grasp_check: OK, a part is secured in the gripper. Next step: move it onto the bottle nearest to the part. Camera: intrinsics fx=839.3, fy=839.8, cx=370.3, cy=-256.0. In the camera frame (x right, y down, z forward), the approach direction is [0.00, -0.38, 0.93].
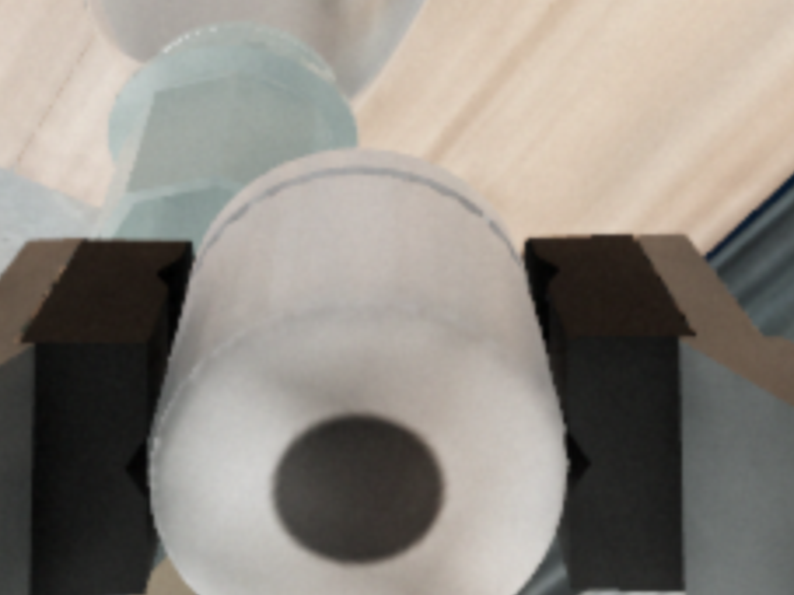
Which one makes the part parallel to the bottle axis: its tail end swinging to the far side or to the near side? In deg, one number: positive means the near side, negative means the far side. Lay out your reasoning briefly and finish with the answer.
Leading end at (358, 300)
10 mm back along its center line: (358, 397)
If it were straight, that would be at (357, 420)
The difference has a component of 18.3 px to the near side
At about 7.67 px/mm, that's 18.3 / 7.67 = 2.4 mm
Its tail end leans asin(2.4 / 10) = 14° that way, so its leading end points to the far side
Answer: -14
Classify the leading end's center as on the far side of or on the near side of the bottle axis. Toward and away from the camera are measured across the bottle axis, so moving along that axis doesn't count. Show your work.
Leading end at (358, 300), bottle at (211, 265)
Gap along the axis ≈ 8.6 mm
Pushed straight on, it lands at (359, 217)
Its miss has a component of 59.6 px to the near side
Scale that way ≈ 6.69 px/mm
Offset = 59.6 / 6.69 = 8.9 mm
Answer: Near side
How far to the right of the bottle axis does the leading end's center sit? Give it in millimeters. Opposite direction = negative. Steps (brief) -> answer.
Leading end at (358, 300), bottle at (211, 265)
Gap along the axis ≈ 8.6 mm
Pushed straight on, it lands at (359, 217)
Its miss has a component of 142.9 px right
Scale that way ≈ 9.55 px/mm
Offset = 142.9 / 9.55 = 15.0 mm
Answer: 15.0
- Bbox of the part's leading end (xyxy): [190, 146, 526, 445]
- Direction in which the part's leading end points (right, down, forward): [-0.01, -0.15, 0.99]
